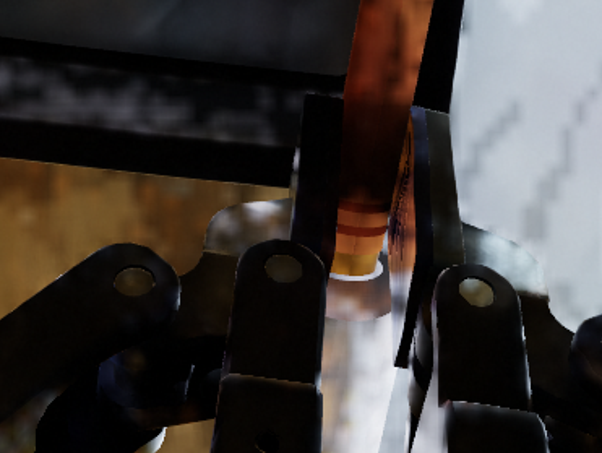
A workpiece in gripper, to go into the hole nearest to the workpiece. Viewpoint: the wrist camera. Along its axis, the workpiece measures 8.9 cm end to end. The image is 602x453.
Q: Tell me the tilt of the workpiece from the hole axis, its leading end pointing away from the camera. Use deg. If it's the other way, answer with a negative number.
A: -6
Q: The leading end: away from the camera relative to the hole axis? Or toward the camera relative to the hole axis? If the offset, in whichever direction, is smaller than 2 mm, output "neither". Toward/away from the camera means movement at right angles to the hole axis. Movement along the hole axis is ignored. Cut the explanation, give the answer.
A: toward
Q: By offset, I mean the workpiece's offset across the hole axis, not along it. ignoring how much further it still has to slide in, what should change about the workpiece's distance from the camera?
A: make it farther
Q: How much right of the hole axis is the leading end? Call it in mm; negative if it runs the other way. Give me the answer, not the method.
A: 0
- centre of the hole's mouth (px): (345, 264)
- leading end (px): (344, 267)
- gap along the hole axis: 2 mm
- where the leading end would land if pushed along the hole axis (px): (342, 277)
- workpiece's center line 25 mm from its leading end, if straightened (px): (365, 157)
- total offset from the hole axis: 3 mm
